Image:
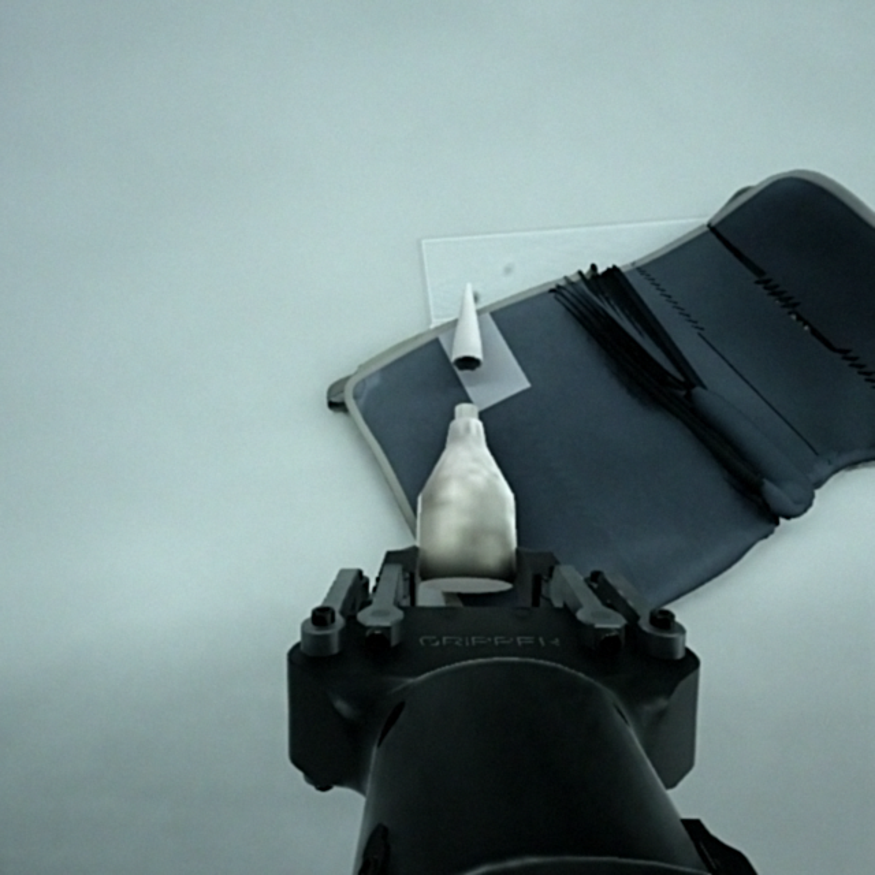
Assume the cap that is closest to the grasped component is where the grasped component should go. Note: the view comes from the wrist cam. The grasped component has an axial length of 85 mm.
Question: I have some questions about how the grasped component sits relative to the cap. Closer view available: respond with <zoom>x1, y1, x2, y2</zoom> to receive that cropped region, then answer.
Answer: <zoom>350, 300, 530, 480</zoom>
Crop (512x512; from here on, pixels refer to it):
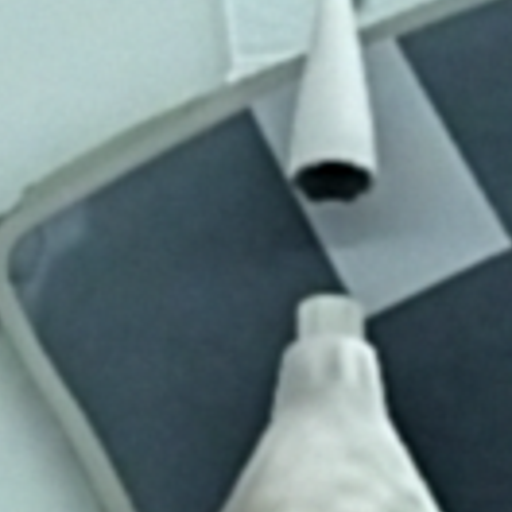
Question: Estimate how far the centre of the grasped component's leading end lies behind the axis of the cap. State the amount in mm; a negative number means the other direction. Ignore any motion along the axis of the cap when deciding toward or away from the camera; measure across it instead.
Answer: 0
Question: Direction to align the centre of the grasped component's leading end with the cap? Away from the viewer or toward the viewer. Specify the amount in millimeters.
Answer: 0 mm
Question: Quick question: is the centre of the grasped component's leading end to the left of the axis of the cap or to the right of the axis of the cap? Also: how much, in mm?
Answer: 0 mm
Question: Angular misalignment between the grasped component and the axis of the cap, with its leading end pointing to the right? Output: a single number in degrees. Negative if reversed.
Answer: 0
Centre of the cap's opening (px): (332, 182)
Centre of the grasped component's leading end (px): (330, 310)
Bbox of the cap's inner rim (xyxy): [296, 162, 369, 201]
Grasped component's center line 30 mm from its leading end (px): (329, 470)
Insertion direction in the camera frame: [0.03, -0.92, 0.39]
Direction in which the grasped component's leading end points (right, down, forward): [0.03, -0.90, 0.43]
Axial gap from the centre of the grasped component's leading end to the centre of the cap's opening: 26 mm
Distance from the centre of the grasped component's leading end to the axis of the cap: 0 mm
